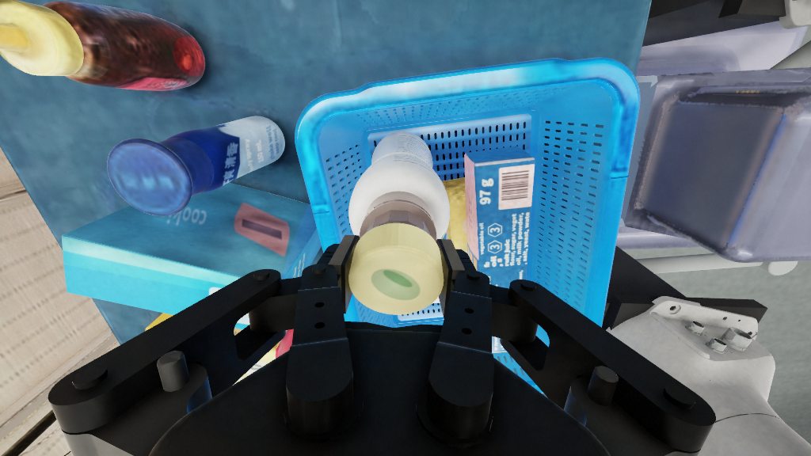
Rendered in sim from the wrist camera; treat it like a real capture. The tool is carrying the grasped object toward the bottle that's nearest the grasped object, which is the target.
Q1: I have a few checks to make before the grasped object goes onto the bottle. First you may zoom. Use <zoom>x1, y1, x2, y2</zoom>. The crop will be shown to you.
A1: <zoom>310, 160, 450, 300</zoom>
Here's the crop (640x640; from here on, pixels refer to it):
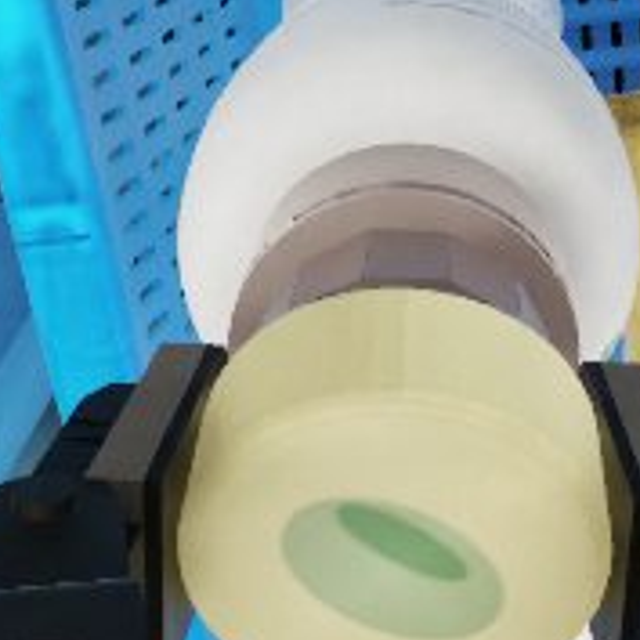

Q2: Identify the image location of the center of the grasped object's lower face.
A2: (400, 444)

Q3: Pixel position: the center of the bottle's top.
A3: (401, 420)

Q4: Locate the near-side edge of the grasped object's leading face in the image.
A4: (409, 281)

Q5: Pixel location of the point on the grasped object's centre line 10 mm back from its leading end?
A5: (397, 511)

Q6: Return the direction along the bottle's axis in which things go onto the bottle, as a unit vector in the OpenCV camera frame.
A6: [0.00, -0.41, 0.91]

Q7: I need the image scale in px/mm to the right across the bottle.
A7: 9.2

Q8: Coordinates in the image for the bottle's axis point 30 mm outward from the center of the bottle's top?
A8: (392, 580)

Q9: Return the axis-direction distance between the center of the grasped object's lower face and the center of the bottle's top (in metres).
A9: 0.009

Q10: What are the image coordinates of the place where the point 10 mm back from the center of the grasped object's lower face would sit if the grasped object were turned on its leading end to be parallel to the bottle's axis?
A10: (397, 495)

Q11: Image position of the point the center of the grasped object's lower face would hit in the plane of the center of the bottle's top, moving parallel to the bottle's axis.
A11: (402, 403)

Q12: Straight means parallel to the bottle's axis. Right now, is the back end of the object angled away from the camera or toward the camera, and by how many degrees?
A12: Away from the camera, 11.2 degrees

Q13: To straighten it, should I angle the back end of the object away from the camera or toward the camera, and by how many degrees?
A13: Toward the camera, 11.2 degrees

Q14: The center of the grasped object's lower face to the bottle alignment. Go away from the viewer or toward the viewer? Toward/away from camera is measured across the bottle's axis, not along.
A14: Away
